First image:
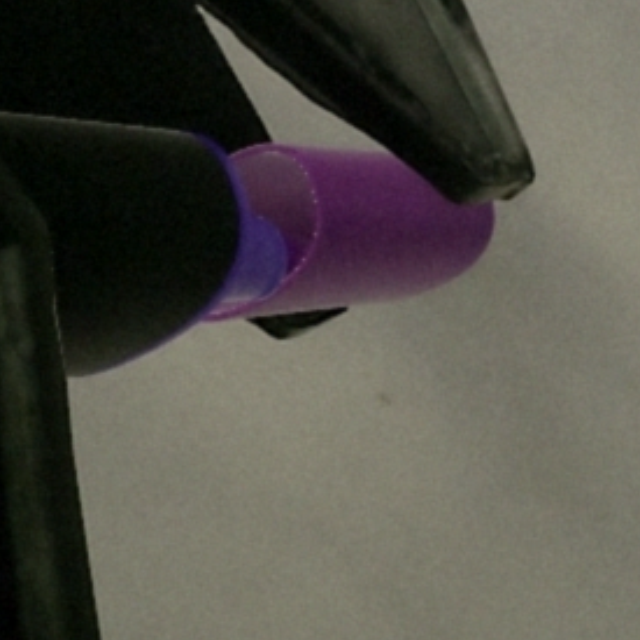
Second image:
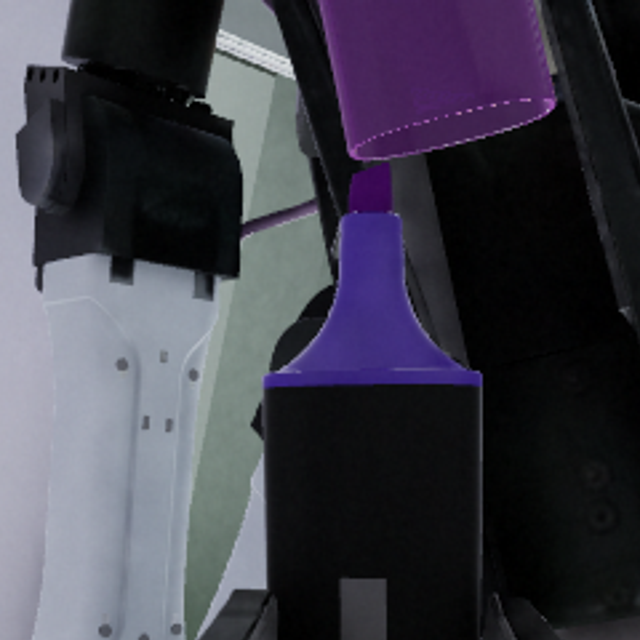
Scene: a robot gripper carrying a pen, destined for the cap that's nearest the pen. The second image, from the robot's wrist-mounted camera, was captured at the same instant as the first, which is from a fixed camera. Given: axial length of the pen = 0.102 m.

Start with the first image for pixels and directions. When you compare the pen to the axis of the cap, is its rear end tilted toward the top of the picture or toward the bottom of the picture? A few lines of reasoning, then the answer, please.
Leading end at x=292, y=259
20 mm back along its center line: x=164, y=258
If it were straight, that would be at x=130, y=267
The difference has a component of 7.9 px toward the top of the picture
At about 11.5 px/mm, that's 7.9 / 11.5 = 0.7 mm
Its rear end leans asin(0.7 / 20) = 2° that way, so its leading end points toward the bottom of the picture
=> Up
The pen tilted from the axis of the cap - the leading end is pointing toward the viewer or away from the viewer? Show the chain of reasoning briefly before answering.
If it were straight, the pen would be seen about 45° from end-on
It's seen about 34° from end-on
Its rear end leans 45 - 34 = 11° toward the viewer, so its leading end points away from the viewer
=> Away
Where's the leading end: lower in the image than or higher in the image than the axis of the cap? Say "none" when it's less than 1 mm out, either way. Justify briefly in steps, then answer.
Leading end at x=292, y=259, cap at x=232, y=235
Gap along the axis ≈ 3.0 mm
Pushed straight in, it lands at x=314, y=258
Its miss has a component of 26.1 px toward the bottom of the picture
Scale that way ≈ 9.67 px/mm
Offset = 26.1 / 9.67 = 2.7 mm
=> Lower
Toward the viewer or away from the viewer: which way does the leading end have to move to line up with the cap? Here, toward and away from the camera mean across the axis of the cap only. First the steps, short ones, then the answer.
The first image: leading end at x=292, y=259, cap at x=232, y=235
The second image: leading end at x=371, y=163, cap at x=451, y=130
Let g be the gap along the axis, d the offset away from the first image's camera, and s the offset downward in the first image
s ≈ 2.7 mm
In the first image it looks -5.9 mm out along the axis: 0.74 g + 0.67 d - 0.01 s = -5.9
In the second image it looks -10.4 mm across the axis (right is positive): 0.94 d + 0.34 s = -10.4
Solving: g = 3.0 mm, d = -12.0 mm
=> Away
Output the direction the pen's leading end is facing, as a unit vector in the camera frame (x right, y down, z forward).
[0.48, 0.04, 0.88]
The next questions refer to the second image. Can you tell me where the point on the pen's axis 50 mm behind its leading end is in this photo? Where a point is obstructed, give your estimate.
x=373, y=565
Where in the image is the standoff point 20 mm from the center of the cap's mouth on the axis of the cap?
x=484, y=285
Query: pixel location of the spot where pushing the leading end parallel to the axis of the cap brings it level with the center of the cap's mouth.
x=366, y=138
